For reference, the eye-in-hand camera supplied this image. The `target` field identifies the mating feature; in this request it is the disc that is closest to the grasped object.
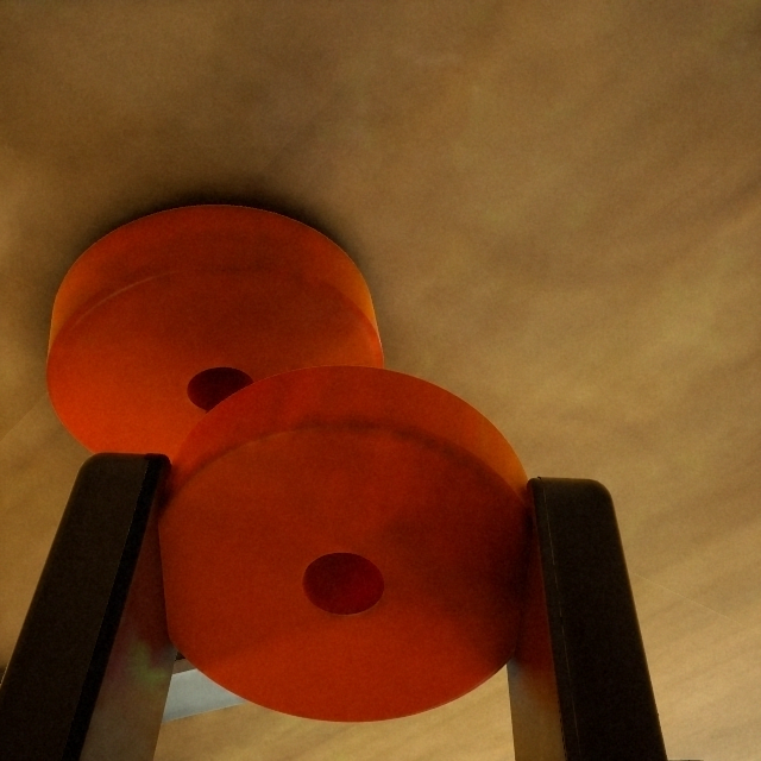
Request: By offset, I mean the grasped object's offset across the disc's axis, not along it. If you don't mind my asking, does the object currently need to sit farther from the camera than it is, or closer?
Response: closer
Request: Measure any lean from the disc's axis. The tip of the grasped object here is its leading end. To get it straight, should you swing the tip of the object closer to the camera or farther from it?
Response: closer
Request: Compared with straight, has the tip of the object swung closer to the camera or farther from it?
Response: farther
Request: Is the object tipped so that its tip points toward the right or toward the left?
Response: Its tip points toward the right.
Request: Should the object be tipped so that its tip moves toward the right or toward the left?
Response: Its tip should move toward the left.
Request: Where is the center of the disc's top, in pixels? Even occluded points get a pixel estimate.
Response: (221, 390)
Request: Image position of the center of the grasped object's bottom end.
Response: (349, 518)
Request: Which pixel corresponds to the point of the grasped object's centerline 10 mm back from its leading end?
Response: (342, 589)
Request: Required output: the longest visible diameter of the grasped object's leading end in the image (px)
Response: 366 px
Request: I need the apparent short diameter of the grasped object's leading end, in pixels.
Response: 289 px
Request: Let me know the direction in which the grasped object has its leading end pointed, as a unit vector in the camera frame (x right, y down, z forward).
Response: [0.02, -0.50, 0.87]
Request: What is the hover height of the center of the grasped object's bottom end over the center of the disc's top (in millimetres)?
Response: 17.5 mm
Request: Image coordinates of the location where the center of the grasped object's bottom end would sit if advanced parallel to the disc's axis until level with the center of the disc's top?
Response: (328, 387)
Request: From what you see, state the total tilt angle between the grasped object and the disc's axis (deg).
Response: 21 degrees
